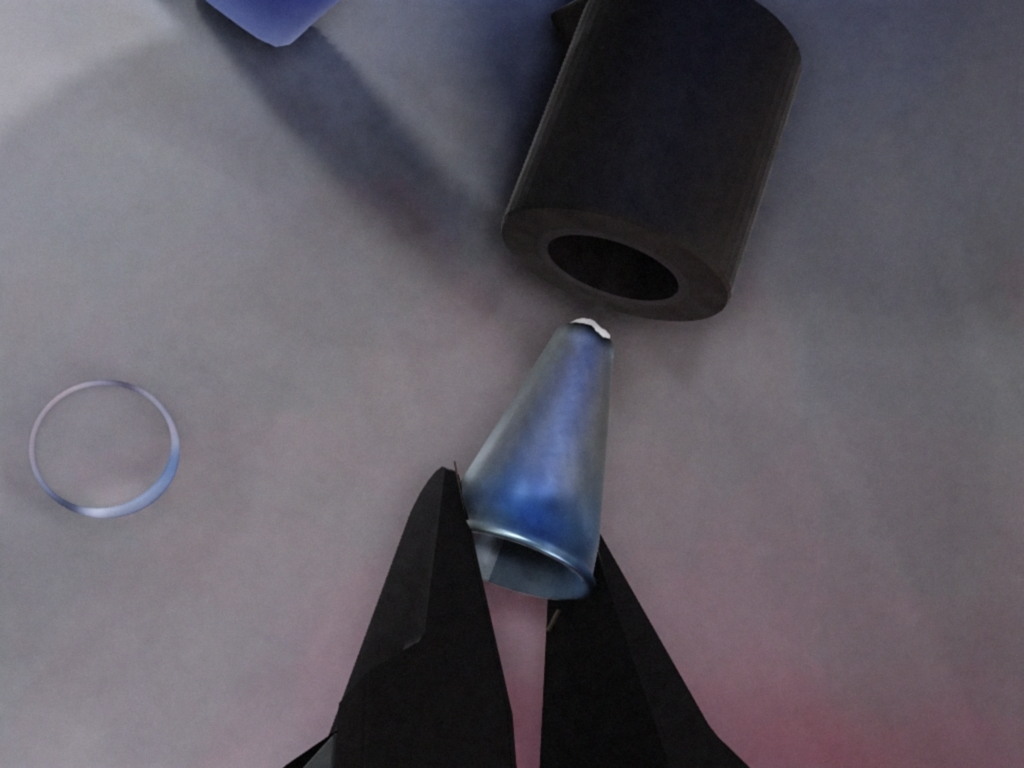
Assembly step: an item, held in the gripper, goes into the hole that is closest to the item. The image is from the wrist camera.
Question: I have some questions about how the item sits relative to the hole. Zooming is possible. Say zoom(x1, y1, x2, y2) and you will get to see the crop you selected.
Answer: zoom(330, 70, 880, 620)
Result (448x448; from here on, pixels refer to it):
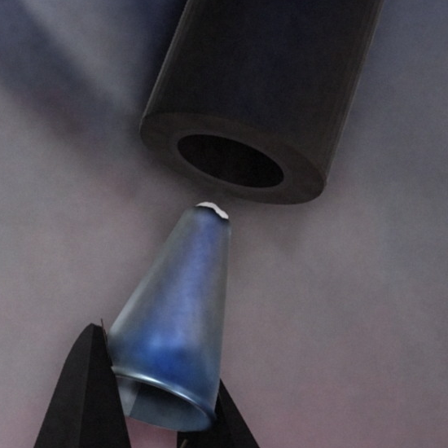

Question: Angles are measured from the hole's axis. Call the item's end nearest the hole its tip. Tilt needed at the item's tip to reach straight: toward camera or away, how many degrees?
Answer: Toward, 12.5°

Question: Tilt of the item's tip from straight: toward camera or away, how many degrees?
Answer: Away, 12.5°
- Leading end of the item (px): [211, 209]
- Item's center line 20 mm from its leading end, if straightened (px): [166, 338]
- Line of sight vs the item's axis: 59.4 degrees
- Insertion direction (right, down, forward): [0.34, -0.91, 0.23]
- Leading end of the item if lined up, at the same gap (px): [209, 220]
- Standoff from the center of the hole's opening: 0.010 m
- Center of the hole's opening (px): [229, 162]

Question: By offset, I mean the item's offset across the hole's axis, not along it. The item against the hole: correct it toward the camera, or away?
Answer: away
